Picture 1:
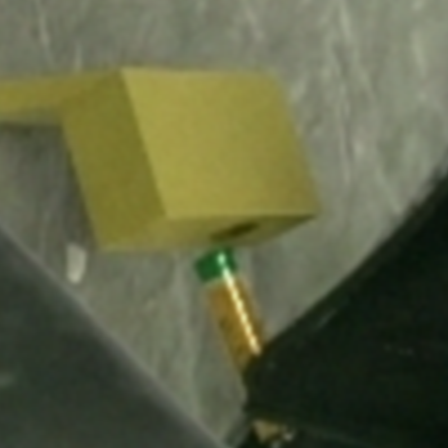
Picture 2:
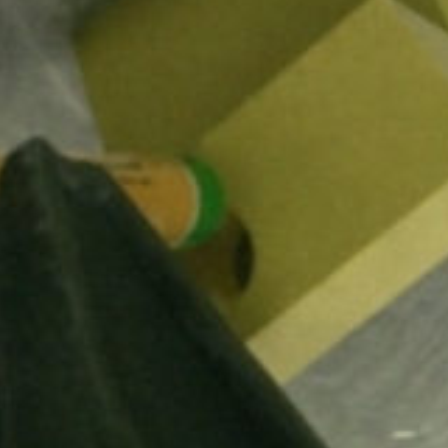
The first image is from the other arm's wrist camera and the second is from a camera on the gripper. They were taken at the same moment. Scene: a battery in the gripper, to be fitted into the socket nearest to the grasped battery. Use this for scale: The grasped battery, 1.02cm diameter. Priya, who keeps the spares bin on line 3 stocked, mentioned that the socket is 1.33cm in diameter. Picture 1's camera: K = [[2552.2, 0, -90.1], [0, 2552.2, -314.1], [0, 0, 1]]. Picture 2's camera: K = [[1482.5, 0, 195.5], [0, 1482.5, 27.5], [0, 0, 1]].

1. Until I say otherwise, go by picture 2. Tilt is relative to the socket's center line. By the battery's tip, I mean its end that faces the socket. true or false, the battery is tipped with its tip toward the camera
true
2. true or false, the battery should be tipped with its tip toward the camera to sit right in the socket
false
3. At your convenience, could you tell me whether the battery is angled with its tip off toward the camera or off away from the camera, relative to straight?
Toward
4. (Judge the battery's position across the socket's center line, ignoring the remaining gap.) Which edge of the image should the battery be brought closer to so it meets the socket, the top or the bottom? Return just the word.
bottom
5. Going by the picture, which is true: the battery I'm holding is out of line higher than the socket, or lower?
higher
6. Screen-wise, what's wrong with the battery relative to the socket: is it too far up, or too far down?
It's too far up on the screen.
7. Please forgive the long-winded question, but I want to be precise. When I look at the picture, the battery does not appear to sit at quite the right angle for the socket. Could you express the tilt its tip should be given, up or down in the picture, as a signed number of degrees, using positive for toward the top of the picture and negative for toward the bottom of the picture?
-5°
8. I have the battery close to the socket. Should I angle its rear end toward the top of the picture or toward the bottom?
Top
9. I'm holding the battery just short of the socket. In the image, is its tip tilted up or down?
Up
